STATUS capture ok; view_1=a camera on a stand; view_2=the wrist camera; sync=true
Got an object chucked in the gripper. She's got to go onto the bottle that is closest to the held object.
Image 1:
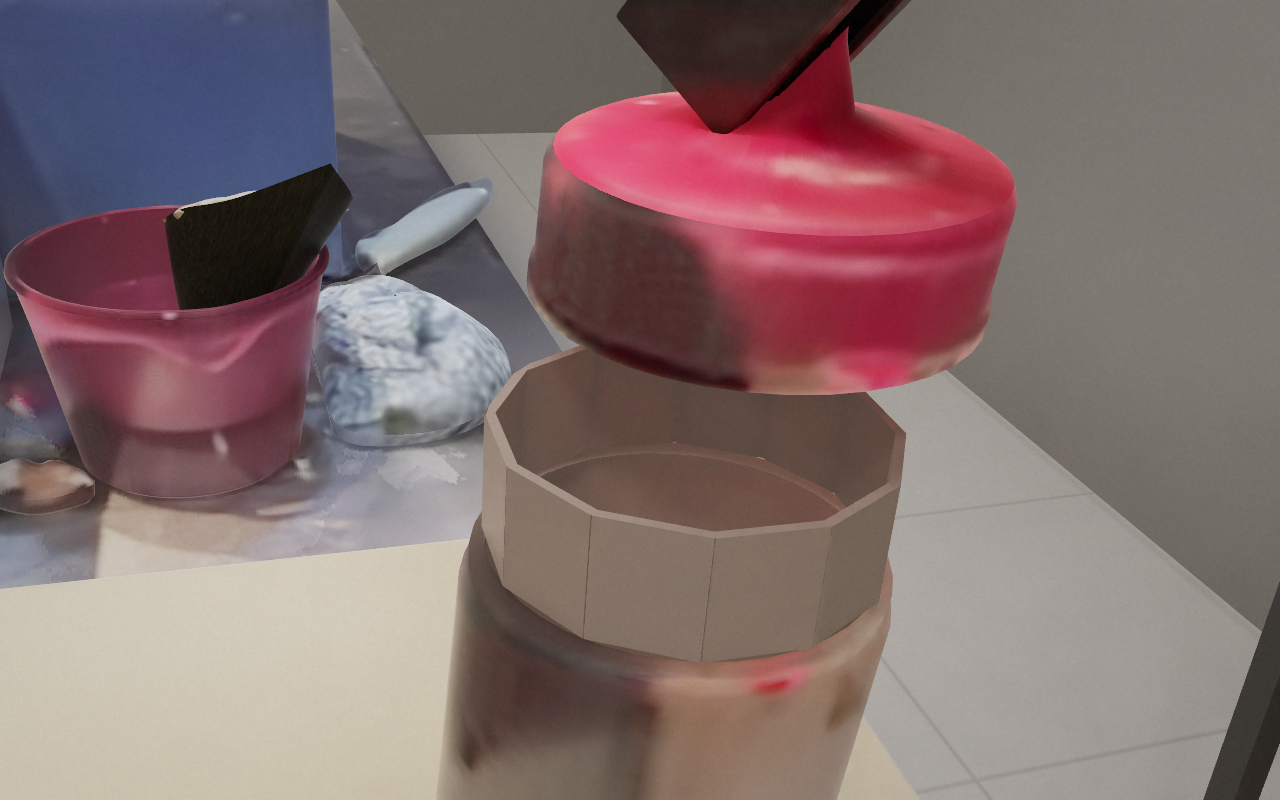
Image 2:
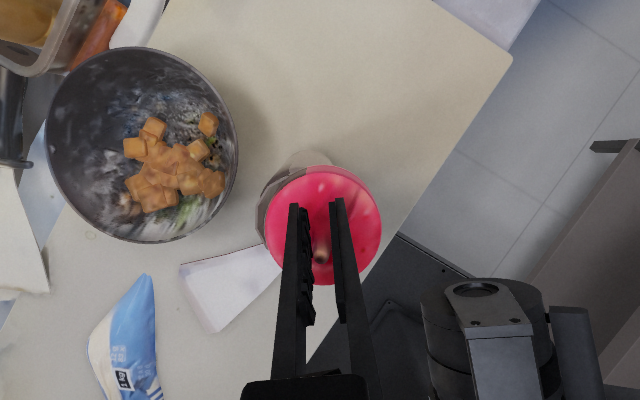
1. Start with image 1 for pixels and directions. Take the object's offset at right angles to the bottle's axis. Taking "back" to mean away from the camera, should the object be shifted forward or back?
forward

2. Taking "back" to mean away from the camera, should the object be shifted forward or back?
forward

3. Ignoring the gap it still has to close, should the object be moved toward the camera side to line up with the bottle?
Yes

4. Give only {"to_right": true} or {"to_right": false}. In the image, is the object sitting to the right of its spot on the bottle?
{"to_right": true}
